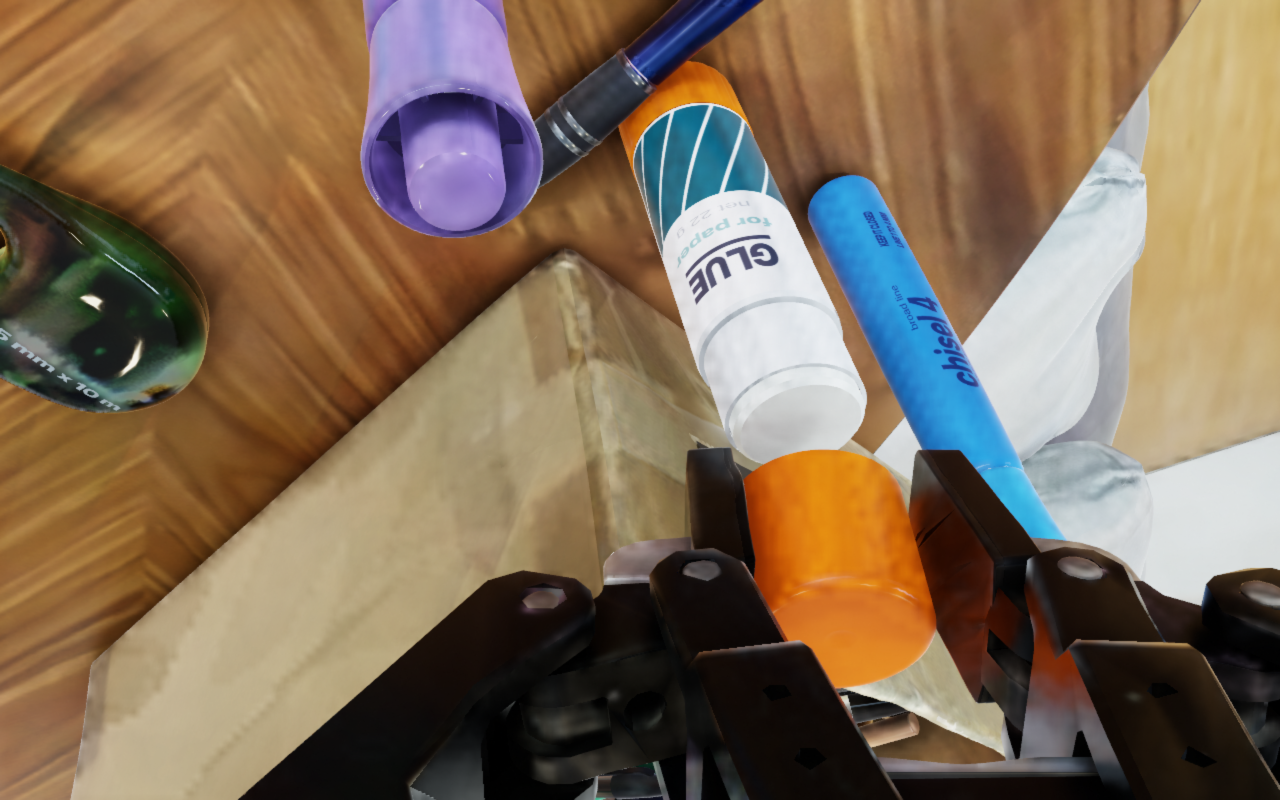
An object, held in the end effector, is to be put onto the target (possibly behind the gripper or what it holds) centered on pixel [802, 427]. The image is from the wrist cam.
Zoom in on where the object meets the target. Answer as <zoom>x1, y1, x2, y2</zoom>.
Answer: <zoom>640, 320, 1030, 710</zoom>
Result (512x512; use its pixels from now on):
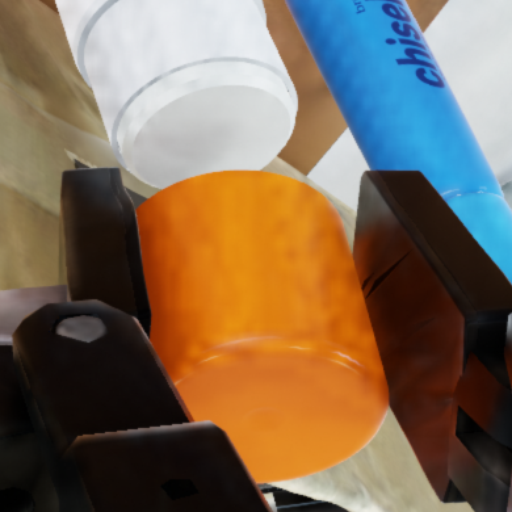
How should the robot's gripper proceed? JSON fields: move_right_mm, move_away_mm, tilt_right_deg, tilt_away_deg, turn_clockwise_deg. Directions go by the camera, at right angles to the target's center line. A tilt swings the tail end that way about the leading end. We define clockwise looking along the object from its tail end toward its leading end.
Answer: {"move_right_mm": 2.6, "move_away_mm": -1.5, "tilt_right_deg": 8, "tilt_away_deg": 8, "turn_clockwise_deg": 0}
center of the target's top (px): [213, 141]
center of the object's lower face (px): [229, 246]
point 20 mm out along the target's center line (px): [260, 265]
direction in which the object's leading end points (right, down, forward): [0.00, -0.67, 0.74]
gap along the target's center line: 15.0 mm
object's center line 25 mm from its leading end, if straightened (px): [296, 426]
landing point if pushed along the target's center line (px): [196, 155]
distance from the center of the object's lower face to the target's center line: 3.0 mm
